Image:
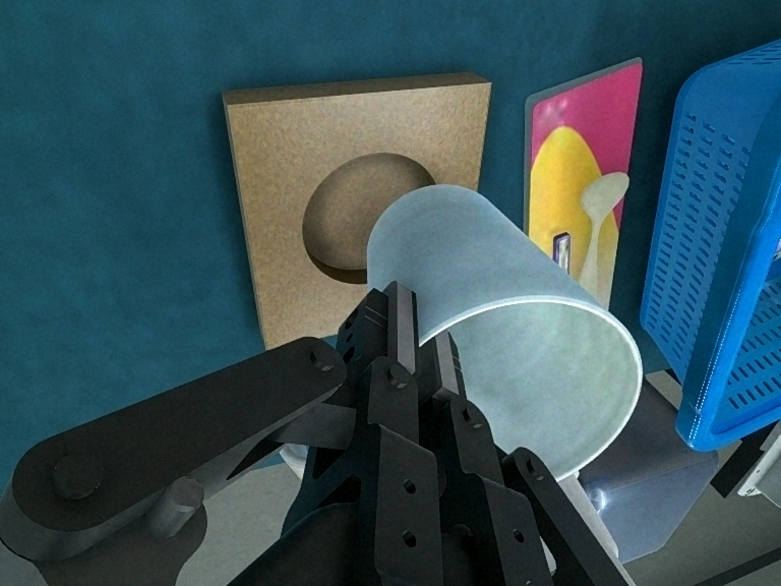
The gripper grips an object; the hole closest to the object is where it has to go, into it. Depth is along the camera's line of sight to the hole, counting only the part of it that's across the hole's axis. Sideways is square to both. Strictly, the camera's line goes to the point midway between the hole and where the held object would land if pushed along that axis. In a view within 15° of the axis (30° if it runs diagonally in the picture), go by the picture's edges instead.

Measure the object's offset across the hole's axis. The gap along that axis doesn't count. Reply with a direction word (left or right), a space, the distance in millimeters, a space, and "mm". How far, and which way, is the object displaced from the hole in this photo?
right 15.3 mm
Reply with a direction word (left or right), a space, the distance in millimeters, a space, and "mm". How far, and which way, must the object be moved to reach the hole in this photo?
left 15.3 mm
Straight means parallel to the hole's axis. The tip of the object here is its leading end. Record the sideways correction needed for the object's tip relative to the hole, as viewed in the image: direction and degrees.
Left, 8°
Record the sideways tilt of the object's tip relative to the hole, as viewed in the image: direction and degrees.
Right, 8°
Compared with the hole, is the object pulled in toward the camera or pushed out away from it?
Pushed out
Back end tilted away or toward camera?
toward
